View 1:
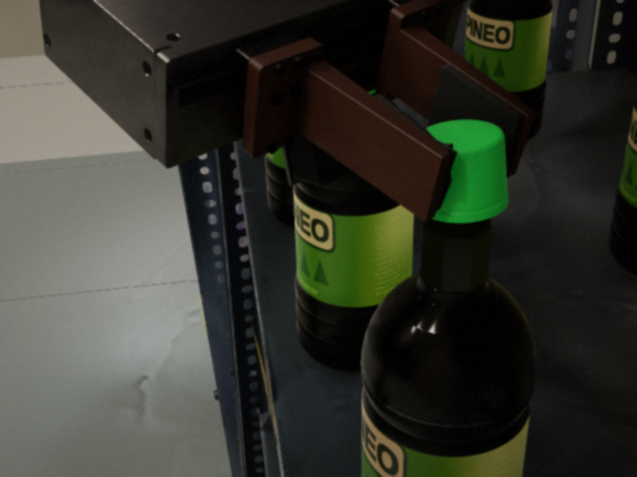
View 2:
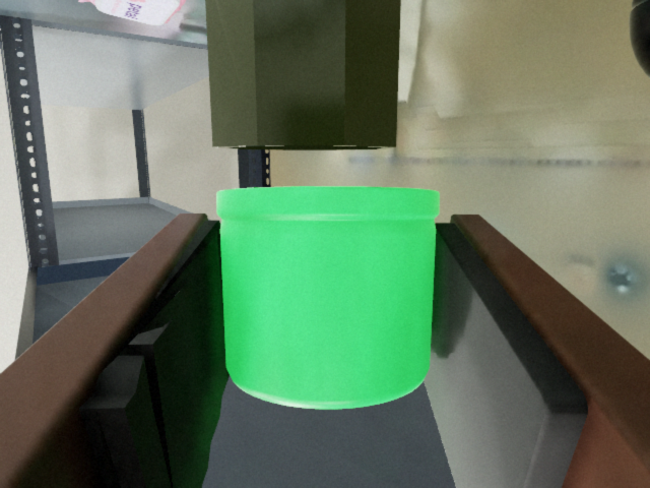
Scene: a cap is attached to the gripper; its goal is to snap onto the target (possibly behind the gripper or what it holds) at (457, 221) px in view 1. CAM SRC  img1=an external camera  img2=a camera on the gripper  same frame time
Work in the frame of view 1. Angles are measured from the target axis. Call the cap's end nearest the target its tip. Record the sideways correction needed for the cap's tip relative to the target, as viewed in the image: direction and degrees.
Left, 6°

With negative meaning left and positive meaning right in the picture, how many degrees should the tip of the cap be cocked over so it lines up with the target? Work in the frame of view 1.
-6°

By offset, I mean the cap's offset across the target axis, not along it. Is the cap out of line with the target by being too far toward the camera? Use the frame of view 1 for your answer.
No

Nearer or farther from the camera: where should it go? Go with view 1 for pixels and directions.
nearer

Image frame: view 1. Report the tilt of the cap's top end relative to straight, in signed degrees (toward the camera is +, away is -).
-5°

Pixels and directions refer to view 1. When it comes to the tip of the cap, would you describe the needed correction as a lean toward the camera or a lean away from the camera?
Away

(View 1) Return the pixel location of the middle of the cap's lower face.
x=463, y=202

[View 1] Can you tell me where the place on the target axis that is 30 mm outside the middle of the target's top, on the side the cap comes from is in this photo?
x=462, y=142

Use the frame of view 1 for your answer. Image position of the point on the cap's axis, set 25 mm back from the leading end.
x=460, y=134

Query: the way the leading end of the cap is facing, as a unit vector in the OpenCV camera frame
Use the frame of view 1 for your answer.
[0.11, 0.88, 0.47]

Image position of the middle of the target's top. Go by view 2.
x=306, y=148

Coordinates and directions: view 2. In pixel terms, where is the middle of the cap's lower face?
x=327, y=192

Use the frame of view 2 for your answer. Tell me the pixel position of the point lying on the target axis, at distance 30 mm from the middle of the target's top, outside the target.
x=308, y=351

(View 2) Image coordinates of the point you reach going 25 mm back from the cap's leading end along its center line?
x=327, y=366

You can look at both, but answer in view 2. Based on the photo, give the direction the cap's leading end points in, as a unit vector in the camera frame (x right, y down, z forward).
[0.00, -1.00, -0.08]

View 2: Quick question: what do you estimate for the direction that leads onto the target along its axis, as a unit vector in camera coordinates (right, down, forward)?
[0.00, -0.98, -0.20]

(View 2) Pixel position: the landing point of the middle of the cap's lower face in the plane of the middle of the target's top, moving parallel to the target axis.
x=327, y=148

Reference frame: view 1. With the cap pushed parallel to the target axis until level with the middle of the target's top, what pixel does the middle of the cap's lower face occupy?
x=462, y=217
